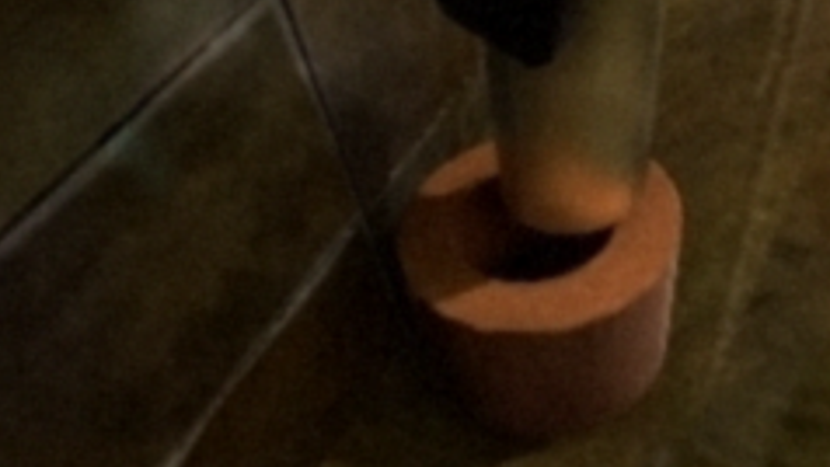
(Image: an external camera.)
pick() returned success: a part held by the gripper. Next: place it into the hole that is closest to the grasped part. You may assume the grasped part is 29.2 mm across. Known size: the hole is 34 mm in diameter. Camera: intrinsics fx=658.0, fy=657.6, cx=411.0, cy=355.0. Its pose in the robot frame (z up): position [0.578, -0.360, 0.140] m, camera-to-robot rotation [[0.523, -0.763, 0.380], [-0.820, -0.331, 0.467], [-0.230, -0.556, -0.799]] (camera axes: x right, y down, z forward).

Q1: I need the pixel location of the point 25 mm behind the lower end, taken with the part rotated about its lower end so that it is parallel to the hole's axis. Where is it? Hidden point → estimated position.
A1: [567, 78]
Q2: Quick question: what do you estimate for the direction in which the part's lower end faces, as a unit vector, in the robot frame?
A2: [0.00, 0.03, -1.00]
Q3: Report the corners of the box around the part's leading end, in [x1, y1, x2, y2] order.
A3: [501, 139, 645, 236]
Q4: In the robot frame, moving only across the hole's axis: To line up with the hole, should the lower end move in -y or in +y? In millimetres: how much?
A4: +y, 4.3 mm
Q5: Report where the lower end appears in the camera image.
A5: [572, 185]
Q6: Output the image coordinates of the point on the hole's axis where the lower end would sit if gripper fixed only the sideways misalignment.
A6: [530, 214]
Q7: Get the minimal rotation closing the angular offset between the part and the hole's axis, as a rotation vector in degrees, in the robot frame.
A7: [-2, 0, 0]
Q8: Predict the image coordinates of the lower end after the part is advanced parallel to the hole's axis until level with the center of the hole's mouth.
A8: [572, 190]
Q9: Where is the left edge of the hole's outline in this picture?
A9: [450, 229]
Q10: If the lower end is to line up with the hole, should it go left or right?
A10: Left
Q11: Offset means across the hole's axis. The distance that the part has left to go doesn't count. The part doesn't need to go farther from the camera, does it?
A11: No, it doesn't.
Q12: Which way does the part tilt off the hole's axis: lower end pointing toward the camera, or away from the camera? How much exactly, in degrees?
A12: Away, 1 degree
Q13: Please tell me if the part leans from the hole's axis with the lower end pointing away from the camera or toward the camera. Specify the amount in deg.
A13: Away, 1 degree
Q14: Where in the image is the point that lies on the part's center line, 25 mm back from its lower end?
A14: [571, 78]
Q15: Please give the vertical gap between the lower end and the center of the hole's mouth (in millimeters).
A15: 1.4 mm
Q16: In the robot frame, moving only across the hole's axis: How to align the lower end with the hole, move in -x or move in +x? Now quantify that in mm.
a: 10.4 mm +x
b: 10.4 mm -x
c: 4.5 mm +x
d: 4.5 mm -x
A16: b
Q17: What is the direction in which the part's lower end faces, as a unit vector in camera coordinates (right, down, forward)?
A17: [0.21, 0.55, 0.81]
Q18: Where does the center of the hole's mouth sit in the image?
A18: [531, 219]
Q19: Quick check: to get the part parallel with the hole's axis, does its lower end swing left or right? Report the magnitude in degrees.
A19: Right, 2 degrees
